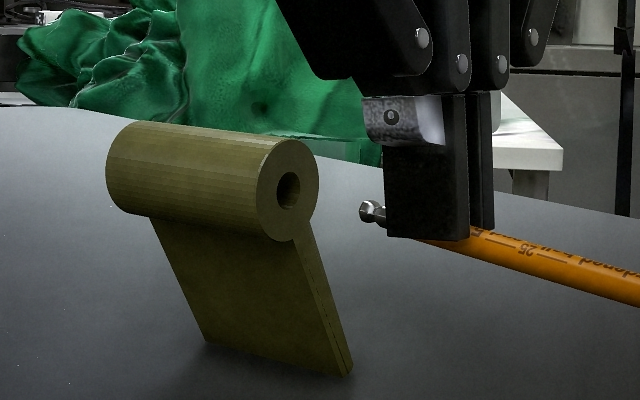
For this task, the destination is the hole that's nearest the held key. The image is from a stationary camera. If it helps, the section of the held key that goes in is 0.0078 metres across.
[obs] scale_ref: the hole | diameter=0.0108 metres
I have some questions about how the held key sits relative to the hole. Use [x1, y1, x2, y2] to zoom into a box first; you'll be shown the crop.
[210, 110, 400, 300]
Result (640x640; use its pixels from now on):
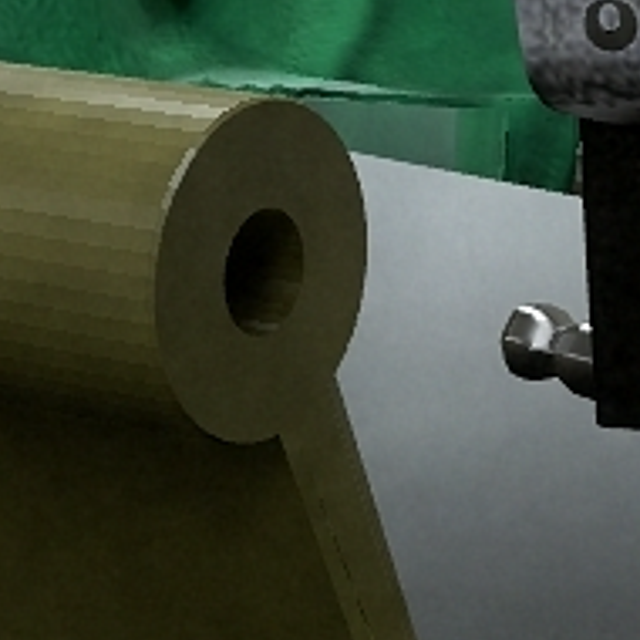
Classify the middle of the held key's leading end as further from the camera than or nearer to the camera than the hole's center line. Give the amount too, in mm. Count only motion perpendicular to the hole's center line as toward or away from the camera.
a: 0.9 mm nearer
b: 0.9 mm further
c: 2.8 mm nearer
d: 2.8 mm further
d
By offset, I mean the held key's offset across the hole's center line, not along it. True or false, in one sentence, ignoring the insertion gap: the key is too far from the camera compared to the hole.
True, it is too far from the camera.
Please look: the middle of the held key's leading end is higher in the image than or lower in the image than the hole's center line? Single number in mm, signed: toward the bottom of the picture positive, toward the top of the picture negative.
1.9
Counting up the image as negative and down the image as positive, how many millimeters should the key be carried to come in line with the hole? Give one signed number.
-1.9 mm
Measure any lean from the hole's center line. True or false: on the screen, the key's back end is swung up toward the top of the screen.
False
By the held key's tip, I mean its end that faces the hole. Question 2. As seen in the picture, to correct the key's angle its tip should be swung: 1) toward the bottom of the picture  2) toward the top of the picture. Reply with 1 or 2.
1
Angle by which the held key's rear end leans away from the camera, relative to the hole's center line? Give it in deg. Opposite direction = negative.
0.7
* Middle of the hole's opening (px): (264, 272)
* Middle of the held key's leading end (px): (516, 335)
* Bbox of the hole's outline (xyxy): [224, 207, 303, 336]
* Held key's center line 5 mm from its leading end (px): (567, 350)
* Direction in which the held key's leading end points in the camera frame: [-0.79, -0.23, 0.57]
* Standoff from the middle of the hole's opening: 23.9 mm
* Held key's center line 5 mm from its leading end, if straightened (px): (568, 344)
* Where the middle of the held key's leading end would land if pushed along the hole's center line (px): (280, 297)
